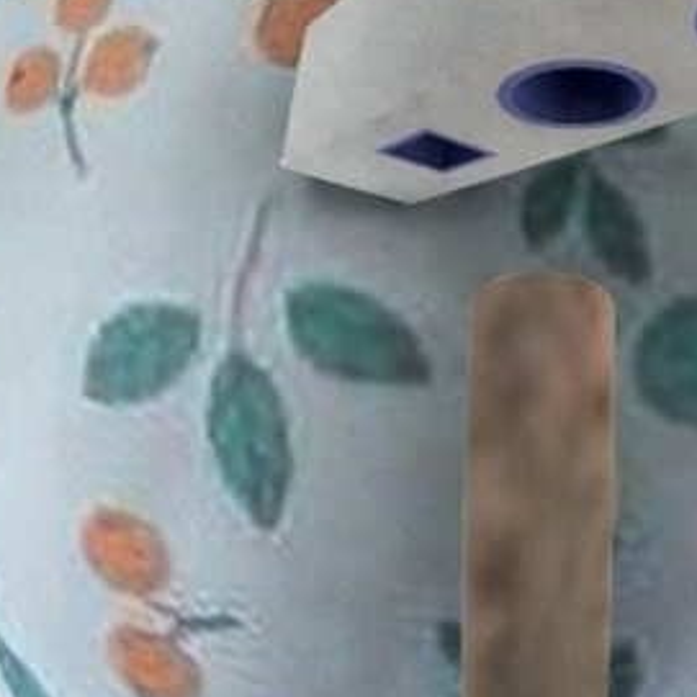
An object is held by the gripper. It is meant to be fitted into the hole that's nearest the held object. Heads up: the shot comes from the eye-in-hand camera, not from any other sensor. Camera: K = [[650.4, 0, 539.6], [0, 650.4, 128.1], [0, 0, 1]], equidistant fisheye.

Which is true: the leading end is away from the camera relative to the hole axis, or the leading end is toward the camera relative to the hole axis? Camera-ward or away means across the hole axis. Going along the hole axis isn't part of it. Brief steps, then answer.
Leading end at [543, 273], hole at [577, 98]
Gap along the axis ≈ 24.9 mm
Pushed straight in, it lands at [545, 87]
Its miss has a component of 10.5 px toward the camera
Scale that way ≈ 3.21 px/mm
Offset = 10.5 / 3.21 = 3.3 mm
Answer: toward
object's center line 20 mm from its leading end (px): [540, 438]
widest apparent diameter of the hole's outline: 131 px
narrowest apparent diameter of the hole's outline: 57 px
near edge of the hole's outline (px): [578, 67]
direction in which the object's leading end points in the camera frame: [0.02, -0.92, 0.39]
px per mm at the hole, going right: 7.2
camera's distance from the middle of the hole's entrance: 9.0 cm
